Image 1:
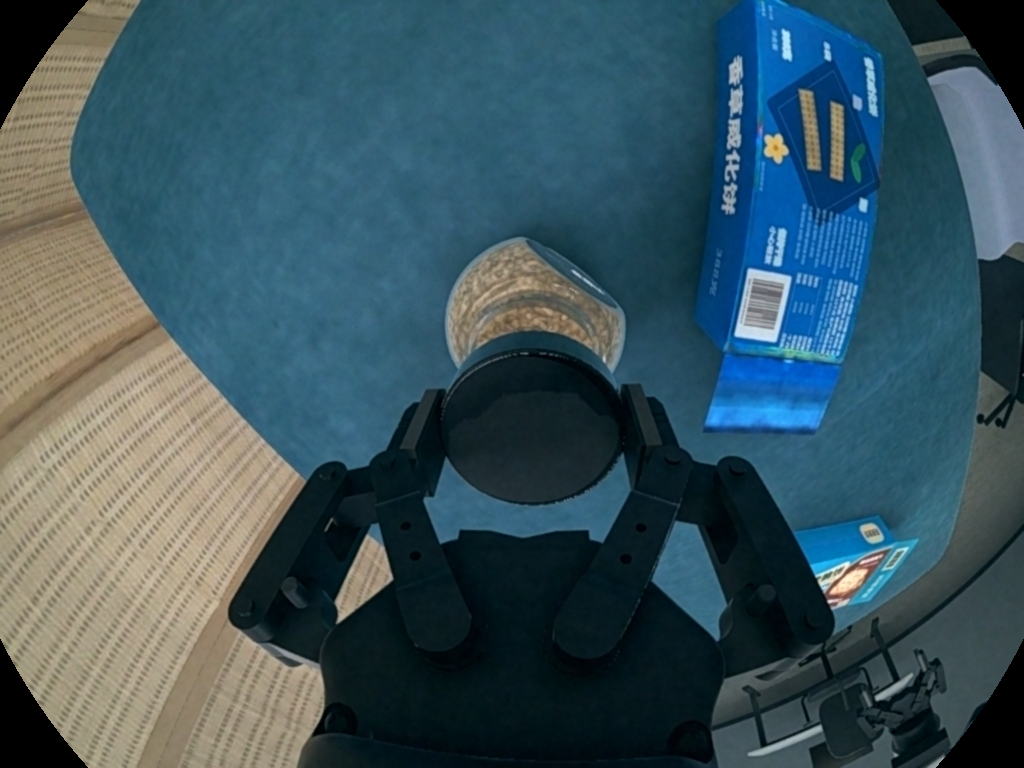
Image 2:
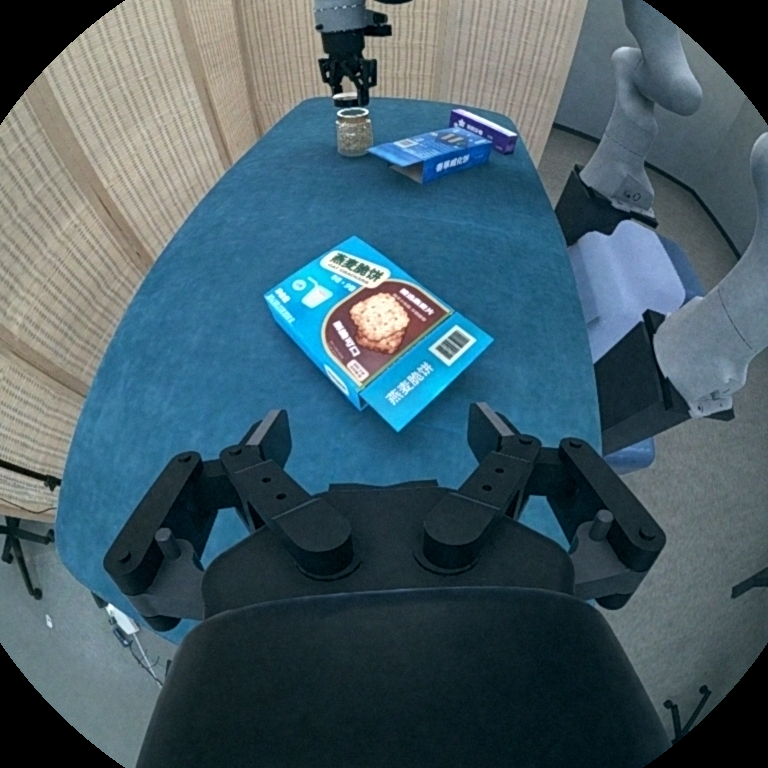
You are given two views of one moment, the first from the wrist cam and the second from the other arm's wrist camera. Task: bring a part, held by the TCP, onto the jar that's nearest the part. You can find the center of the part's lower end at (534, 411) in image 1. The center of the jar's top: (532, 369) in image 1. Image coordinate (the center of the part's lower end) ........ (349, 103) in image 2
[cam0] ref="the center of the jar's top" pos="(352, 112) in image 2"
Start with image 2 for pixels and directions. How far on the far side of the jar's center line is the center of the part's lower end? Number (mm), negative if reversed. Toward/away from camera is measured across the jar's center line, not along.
-5.4
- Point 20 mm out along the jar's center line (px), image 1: (531, 392)
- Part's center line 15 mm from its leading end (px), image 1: (532, 433)
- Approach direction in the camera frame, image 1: [0.08, -0.46, 0.88]
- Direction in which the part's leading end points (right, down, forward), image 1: [0.08, -0.45, 0.89]
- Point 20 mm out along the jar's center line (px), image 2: (352, 103)
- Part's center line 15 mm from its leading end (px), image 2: (349, 97)
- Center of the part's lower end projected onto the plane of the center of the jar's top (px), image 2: (350, 113)
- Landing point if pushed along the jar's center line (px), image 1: (535, 384)
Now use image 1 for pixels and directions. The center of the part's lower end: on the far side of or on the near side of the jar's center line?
Far side
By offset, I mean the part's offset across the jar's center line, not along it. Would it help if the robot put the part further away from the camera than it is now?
No
